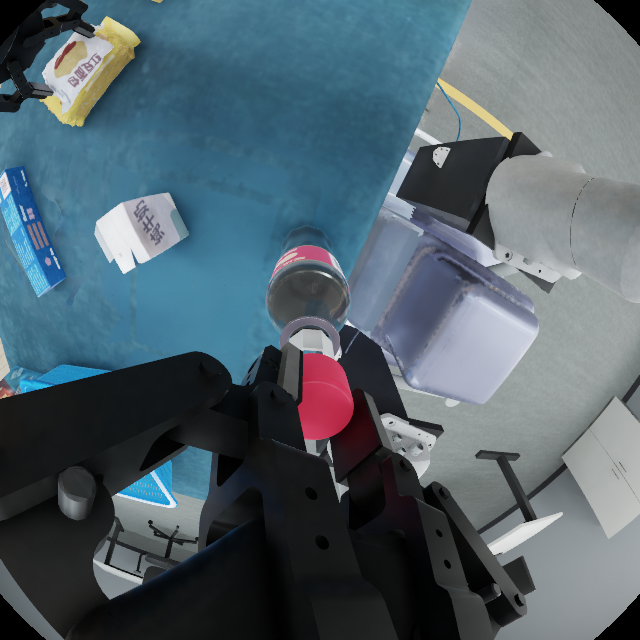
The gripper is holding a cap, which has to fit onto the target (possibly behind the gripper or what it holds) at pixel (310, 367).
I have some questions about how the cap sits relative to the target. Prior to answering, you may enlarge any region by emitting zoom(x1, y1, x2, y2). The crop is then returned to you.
zoom(230, 290, 400, 460)
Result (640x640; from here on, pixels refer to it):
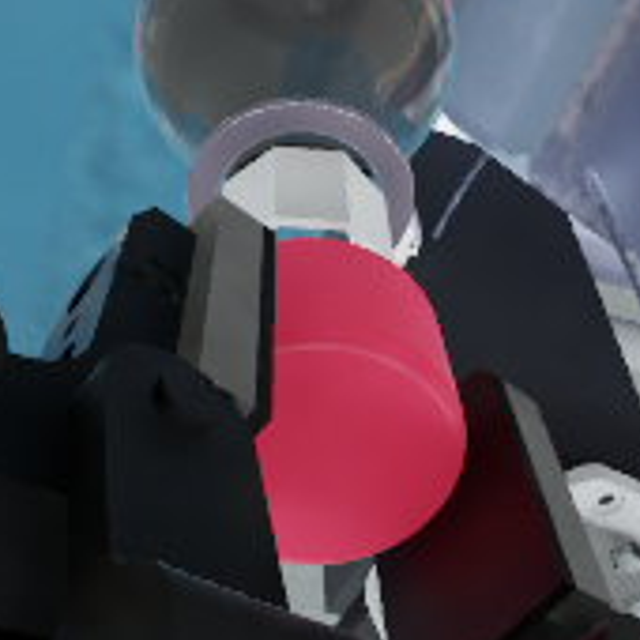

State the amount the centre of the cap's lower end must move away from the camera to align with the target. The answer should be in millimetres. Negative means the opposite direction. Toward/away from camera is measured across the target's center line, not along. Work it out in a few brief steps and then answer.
Leading end at (309, 356), target at (303, 291)
Gap along the axis ≈ 19.9 mm
Pushed straight on, it lands at (305, 254)
Its miss has a component of 36.8 px closer to the camera
Scale that way ≈ 6.1 px/mm
Offset = 36.8 / 6.1 = 6.0 mm
Final answer: 6.0

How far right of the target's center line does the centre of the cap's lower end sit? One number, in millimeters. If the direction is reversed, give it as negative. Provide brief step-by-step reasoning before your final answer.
Leading end at (309, 356), target at (303, 291)
Gap along the axis ≈ 19.9 mm
Pushed straight on, it lands at (305, 254)
Its miss has a component of 3.3 px right
Scale that way ≈ 7.65 px/mm
Offset = 3.3 / 7.65 = 0.4 mm
Final answer: 0.4

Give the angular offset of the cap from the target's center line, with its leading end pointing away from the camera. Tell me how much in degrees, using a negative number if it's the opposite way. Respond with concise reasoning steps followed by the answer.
Leading end at (309, 356)
20 mm back along its center line: (316, 460)
If it were straight, that would be at (315, 485)
The difference has a component of 22.9 px closer to the camera
At about 6.69 px/mm, that's 22.9 / 6.69 = 3.4 mm
Its back end leans asin(3.4 / 20) = 10° that way, so its leading end points farther from the camera
Final answer: 10

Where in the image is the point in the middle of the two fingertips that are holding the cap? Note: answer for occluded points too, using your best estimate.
(326, 393)
